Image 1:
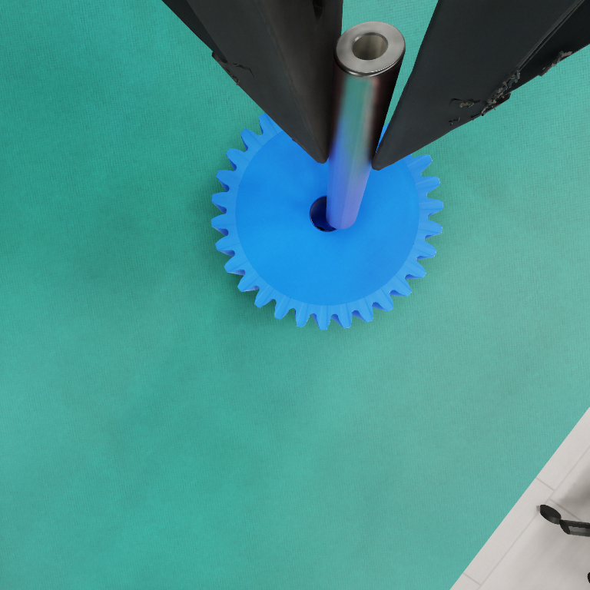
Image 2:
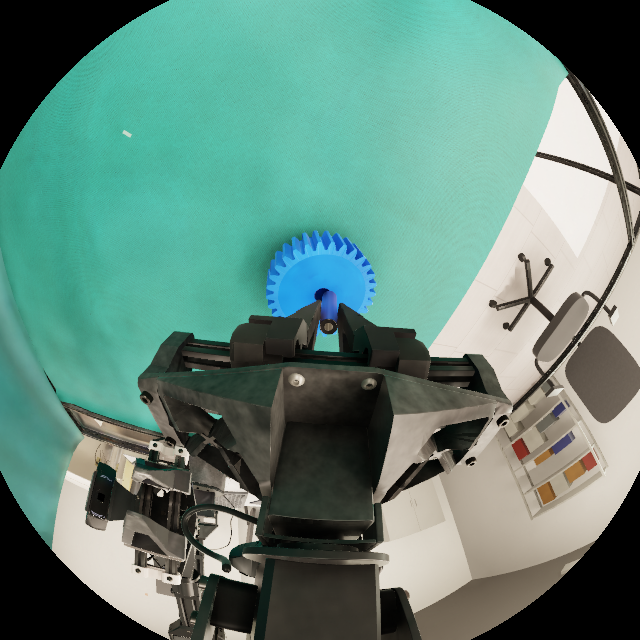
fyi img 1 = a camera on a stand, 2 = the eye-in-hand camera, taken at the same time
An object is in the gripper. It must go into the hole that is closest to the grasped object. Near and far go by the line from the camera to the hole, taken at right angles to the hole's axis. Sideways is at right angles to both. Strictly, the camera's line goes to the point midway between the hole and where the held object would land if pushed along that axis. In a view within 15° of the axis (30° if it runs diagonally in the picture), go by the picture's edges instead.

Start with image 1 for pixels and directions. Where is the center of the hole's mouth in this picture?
(327, 213)
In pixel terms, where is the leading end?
(341, 215)
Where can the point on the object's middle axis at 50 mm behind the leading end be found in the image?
(365, 69)
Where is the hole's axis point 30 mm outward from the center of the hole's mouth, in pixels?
(343, 179)
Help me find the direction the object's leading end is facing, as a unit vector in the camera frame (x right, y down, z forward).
[0.11, 0.20, 0.97]
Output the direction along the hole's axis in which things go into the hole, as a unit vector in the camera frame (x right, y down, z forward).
[0.00, -0.04, 1.00]
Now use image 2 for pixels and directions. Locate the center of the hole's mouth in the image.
(322, 295)
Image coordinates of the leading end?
(329, 297)
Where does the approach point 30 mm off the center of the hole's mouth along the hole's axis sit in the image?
(328, 316)
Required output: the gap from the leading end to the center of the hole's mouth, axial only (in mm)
3 mm
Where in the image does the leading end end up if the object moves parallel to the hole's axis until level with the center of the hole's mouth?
(328, 295)
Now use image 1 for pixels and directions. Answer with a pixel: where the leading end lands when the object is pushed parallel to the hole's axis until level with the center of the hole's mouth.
(339, 218)
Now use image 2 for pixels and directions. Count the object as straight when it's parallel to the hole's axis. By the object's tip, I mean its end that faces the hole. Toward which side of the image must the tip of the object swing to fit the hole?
Left
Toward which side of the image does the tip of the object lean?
Right
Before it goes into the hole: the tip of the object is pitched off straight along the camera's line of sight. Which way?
Away from the lens
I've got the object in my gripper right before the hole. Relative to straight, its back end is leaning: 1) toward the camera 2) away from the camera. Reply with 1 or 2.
1
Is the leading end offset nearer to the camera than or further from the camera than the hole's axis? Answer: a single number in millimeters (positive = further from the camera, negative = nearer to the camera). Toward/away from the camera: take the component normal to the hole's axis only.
2
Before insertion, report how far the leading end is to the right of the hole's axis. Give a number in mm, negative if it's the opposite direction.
5
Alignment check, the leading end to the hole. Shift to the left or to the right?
Left
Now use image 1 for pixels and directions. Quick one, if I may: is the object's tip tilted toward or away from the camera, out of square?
Toward
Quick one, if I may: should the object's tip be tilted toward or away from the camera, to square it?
Away
